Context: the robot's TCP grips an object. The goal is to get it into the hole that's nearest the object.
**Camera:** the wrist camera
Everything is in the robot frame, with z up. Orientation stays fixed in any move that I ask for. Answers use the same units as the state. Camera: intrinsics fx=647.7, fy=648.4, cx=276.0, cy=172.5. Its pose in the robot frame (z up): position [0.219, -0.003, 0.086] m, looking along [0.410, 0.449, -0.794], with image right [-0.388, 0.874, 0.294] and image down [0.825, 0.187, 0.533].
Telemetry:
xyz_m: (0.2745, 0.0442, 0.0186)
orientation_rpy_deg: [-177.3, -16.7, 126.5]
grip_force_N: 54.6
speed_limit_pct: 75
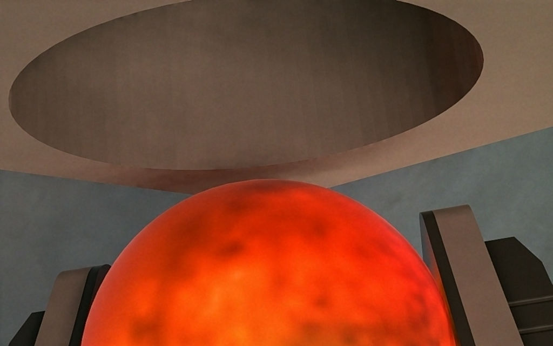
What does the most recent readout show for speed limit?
75%

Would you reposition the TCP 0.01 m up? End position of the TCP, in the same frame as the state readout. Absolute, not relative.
(0.2745, 0.0442, 0.0286)

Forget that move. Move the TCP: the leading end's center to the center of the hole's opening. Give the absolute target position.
(0.2619, 0.0387, 0.0243)
